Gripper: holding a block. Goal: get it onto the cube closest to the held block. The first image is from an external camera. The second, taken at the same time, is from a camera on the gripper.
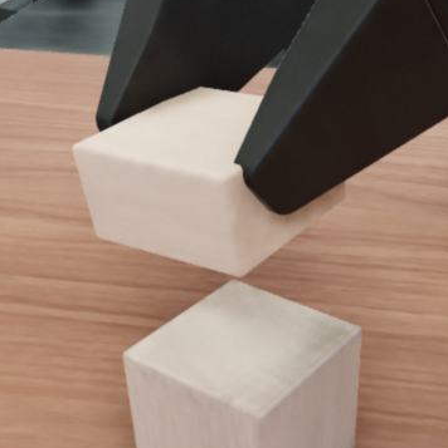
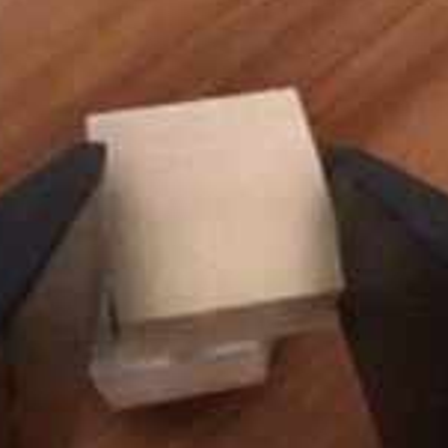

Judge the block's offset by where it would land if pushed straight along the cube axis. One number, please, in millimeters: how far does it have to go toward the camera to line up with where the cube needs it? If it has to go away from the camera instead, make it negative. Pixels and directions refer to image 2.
-2.7 mm
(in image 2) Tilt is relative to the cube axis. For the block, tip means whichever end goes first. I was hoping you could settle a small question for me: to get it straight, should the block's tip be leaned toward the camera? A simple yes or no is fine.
No
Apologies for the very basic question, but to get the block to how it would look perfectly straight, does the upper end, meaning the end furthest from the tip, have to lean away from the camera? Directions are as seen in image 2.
No
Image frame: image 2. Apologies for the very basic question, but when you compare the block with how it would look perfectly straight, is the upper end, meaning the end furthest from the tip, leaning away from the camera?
Yes
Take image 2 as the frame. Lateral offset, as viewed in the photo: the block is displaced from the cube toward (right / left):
Right
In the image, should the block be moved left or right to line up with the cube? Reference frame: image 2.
Left
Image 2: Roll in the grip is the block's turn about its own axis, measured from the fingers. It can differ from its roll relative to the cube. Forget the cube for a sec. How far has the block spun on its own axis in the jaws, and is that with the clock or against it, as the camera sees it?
10 degrees against the clock
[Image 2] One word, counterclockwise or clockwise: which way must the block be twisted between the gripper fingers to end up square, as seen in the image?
clockwise
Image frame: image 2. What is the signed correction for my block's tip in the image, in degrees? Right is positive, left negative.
5°
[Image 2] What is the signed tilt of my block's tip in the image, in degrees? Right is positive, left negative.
-5°
